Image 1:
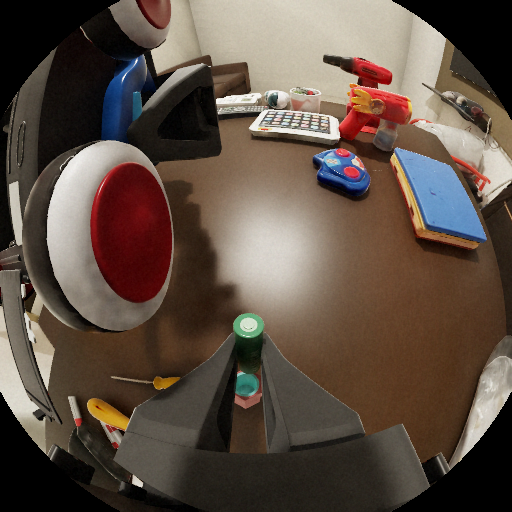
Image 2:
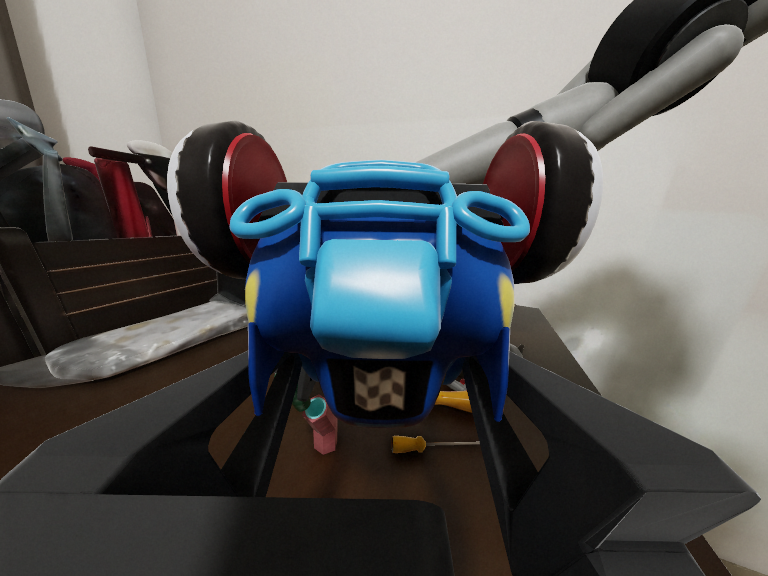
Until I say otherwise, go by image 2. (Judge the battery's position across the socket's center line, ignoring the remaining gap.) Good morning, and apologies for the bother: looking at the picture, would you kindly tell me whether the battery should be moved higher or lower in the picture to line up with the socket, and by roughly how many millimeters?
Higher, by 6.3 mm
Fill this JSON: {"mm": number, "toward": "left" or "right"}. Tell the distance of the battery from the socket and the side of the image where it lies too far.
{"mm": 3.1, "toward": "left"}
